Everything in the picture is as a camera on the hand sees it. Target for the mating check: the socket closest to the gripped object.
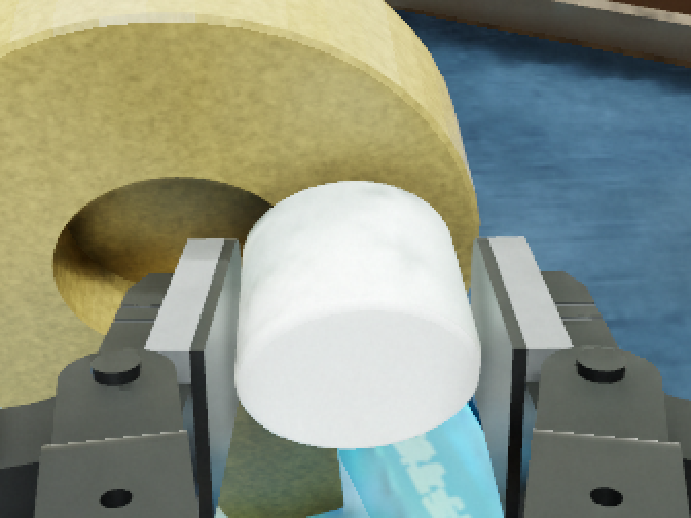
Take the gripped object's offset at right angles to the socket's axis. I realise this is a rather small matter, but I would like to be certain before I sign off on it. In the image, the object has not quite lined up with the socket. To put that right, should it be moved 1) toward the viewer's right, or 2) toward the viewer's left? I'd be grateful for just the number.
2
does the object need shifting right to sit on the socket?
no
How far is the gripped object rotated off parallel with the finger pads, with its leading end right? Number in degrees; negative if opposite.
-4
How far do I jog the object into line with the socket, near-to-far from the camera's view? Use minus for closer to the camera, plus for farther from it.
+5.2 mm
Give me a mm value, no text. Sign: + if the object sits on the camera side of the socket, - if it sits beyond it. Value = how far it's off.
5.2
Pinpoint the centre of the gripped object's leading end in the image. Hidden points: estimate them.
[347, 254]
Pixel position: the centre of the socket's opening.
[181, 271]
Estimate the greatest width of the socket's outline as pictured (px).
254 px
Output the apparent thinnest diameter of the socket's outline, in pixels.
175 px
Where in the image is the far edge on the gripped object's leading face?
[345, 320]
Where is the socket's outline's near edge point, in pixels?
[170, 177]
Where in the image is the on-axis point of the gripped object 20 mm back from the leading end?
[358, 362]
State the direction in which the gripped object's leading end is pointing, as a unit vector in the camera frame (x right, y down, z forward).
[-0.07, -0.72, 0.69]
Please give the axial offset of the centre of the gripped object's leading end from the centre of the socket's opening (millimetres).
3.2 mm
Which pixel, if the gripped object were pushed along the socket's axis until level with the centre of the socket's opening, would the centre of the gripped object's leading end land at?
[345, 239]
